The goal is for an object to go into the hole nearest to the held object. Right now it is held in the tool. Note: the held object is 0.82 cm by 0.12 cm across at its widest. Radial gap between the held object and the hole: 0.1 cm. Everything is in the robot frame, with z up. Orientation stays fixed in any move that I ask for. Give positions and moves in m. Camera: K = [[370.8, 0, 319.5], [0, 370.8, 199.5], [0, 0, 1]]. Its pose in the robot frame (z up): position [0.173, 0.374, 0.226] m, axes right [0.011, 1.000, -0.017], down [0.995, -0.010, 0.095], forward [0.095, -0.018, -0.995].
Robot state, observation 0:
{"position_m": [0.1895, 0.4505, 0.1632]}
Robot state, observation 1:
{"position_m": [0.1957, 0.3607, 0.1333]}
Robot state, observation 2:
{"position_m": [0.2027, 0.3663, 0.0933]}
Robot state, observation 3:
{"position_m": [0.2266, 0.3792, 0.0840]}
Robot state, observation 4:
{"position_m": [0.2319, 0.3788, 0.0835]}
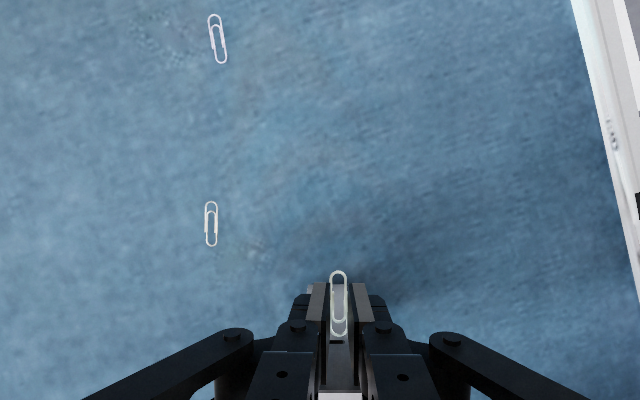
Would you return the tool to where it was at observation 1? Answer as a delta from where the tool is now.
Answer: [-0.0362, -0.0181, 0.0498]

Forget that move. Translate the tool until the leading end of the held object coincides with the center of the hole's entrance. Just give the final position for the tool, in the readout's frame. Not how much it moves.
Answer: [0.2343, 0.3755, 0.0836]

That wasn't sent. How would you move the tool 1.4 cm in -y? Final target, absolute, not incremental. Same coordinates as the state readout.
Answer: [0.2319, 0.3648, 0.0835]
